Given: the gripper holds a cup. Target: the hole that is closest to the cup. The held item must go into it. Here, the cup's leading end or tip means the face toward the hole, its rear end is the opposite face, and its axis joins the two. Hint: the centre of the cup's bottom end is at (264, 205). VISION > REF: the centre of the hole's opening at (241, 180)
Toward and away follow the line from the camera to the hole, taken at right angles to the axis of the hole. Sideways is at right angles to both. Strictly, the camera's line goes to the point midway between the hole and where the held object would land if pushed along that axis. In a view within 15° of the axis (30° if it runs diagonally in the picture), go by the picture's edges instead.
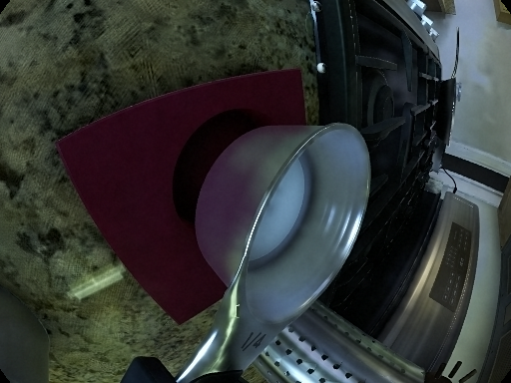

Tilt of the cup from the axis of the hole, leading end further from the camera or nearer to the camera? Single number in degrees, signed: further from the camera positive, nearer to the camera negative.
-0.8
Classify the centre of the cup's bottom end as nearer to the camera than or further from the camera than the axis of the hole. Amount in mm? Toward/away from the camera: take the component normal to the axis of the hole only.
Nearer, 0.2 mm
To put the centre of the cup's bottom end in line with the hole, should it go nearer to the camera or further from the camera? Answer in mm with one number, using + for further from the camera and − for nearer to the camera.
0.2
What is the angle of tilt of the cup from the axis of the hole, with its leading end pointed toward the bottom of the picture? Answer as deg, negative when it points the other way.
3.6
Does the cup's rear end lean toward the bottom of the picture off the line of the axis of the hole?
No
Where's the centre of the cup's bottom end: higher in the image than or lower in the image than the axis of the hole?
Lower
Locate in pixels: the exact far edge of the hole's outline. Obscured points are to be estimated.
(279, 203)
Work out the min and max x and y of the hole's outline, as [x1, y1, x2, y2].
[172, 108, 290, 242]
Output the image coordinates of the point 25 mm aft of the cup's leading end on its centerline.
(326, 234)
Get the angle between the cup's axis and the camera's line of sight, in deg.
49.1°
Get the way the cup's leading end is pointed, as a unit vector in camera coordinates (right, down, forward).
[-0.65, -0.28, 0.70]
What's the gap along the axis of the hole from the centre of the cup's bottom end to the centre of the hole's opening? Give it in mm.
17.5 mm
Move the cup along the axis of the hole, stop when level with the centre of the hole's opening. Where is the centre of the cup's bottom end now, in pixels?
(236, 189)
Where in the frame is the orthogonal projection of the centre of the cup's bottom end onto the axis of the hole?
(270, 195)
